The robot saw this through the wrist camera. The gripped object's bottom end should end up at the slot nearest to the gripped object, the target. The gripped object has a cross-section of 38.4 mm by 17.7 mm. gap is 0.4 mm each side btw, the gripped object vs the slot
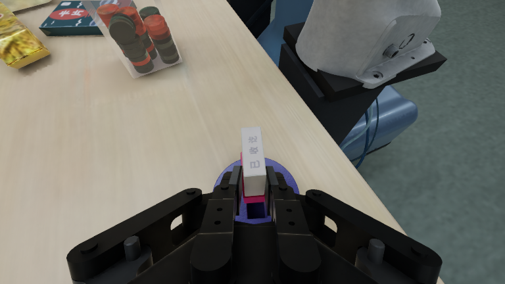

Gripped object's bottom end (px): (252, 180)
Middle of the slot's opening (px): (255, 196)
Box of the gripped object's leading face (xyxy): [241, 160, 264, 203]
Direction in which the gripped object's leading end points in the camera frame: [0.00, 0.47, 0.89]
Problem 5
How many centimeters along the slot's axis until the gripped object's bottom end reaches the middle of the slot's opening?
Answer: Can't tell exactly from nearly end-on: probably 1.20 to 3.20 cm. A side view would help.
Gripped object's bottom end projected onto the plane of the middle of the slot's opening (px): (252, 185)
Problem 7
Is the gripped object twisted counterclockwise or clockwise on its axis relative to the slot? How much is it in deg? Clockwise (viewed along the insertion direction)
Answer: 1° counterclockwise
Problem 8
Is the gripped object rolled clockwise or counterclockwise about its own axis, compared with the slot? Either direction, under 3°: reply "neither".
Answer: neither
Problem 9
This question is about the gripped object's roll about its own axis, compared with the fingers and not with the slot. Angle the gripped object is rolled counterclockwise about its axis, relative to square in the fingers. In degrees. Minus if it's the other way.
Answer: 5
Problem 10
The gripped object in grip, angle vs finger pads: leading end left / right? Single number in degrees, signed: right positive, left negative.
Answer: 0
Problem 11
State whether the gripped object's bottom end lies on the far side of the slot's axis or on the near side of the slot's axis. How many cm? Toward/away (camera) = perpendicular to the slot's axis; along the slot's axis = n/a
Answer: 1.00 cm to the far side
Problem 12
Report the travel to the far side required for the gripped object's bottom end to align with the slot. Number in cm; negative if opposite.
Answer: -1.00
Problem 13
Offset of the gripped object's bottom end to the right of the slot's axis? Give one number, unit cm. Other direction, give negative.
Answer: -0.33
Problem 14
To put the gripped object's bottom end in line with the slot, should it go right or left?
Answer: Right
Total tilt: 2°
